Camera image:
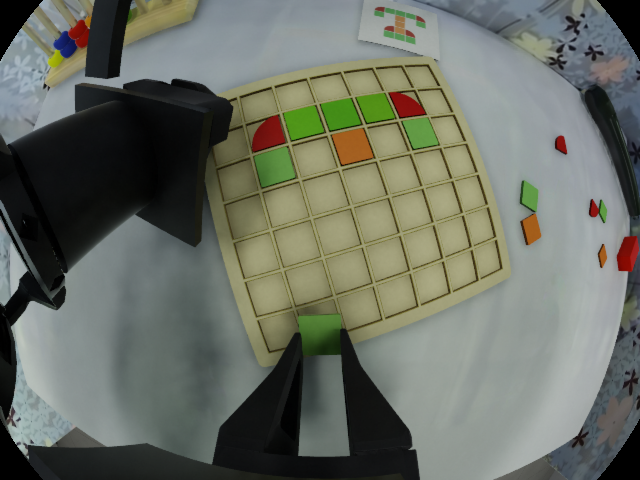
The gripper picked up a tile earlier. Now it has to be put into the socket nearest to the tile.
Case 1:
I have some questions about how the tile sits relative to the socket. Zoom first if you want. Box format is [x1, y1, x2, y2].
[270, 270, 370, 370]
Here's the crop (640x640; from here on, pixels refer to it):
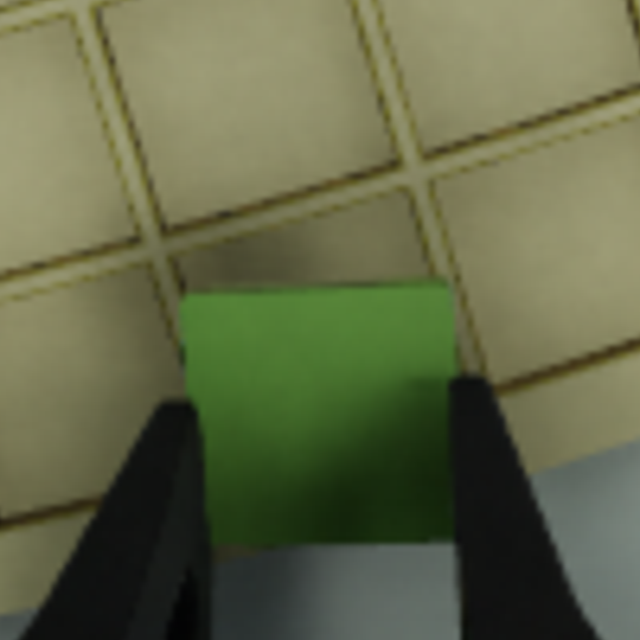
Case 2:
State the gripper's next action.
Tilt the tile's tail end 9.7° right and 5.3° to the far side, pivoting on its leading end. Roll it 12.2° counterclockwise, as seen from its tail end. Shift the tile 0.6 mm right and 0.5 mm to the far side. Then guide it straight in.
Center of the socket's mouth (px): (322, 333)
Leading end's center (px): (327, 409)
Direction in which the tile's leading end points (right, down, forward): [0.14, 0.10, 0.99]
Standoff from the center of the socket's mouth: 26.9 mm
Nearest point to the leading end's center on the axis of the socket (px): (334, 414)
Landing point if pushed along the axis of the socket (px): (317, 329)
